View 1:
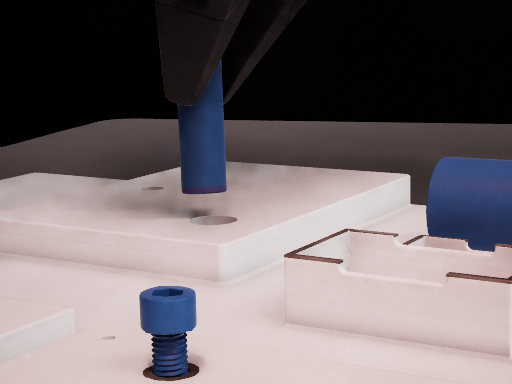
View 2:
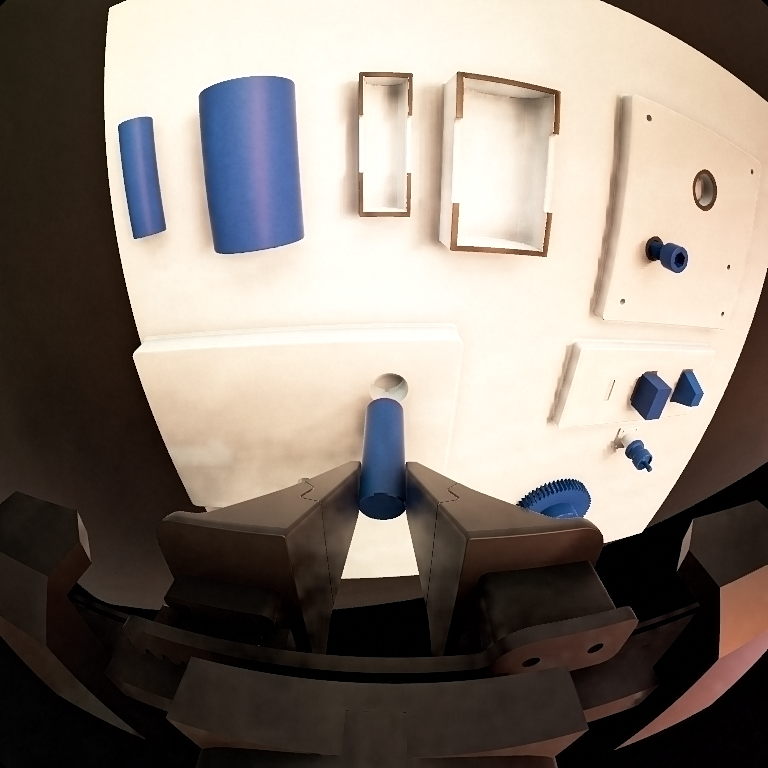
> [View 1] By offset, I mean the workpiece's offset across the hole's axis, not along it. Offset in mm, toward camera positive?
-4.8 mm
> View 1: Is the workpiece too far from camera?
Yes
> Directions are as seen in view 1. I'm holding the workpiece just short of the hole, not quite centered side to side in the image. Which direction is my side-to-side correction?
Rightward.
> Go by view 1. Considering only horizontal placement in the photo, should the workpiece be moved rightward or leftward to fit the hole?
It should be moved rightward.
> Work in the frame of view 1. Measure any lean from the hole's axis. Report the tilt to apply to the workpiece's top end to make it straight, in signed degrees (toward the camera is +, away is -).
+6°
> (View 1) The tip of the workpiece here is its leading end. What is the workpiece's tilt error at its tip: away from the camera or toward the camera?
The tip is off by 6° toward the camera.
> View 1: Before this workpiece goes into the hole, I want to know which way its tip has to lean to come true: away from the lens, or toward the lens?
Away from the lens
